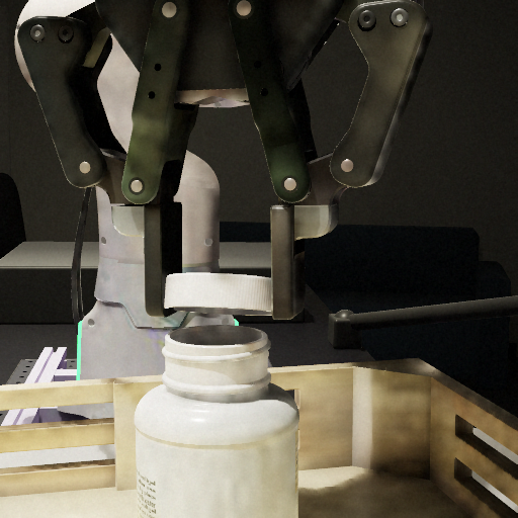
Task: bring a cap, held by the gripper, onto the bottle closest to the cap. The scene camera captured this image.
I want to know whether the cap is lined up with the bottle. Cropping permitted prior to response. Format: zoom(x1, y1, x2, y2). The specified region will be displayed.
zoom(130, 200, 330, 400)
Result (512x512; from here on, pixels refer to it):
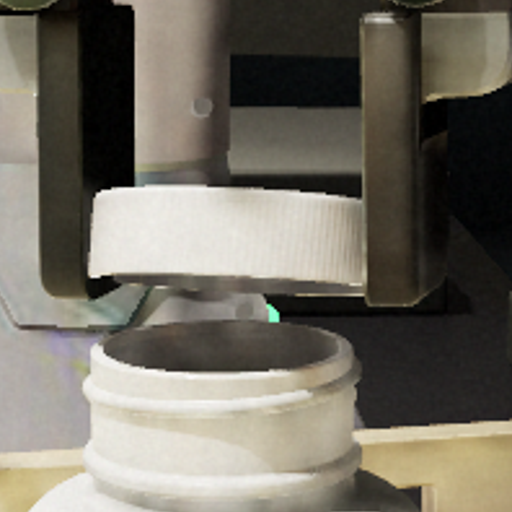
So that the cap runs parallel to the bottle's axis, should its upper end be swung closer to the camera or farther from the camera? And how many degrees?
Closer, 14°
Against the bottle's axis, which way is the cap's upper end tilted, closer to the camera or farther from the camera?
Farther
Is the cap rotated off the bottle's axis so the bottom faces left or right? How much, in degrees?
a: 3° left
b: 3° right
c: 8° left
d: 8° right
a
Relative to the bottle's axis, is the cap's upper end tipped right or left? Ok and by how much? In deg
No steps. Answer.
Right, 3°
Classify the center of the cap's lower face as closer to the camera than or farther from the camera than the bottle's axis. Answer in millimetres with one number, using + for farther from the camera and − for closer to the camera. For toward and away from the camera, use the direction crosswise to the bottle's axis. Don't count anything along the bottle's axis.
+1.1
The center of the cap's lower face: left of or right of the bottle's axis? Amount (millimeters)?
Right, 2.5 mm
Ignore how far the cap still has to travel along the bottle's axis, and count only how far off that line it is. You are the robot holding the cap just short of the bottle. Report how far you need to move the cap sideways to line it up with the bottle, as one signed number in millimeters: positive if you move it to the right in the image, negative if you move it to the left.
-2.5 mm
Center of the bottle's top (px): (222, 346)
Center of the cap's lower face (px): (240, 284)
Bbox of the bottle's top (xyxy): [90, 319, 350, 375]
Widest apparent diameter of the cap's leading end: 304 px
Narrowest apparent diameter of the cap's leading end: 17 px
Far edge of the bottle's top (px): (222, 318)
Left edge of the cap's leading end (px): (88, 277)
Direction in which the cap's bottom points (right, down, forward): [-0.05, 0.99, -0.11]
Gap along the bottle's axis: 8.1 mm
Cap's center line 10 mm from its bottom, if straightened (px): (240, 210)
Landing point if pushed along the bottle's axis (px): (241, 344)
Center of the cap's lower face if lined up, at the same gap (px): (221, 286)
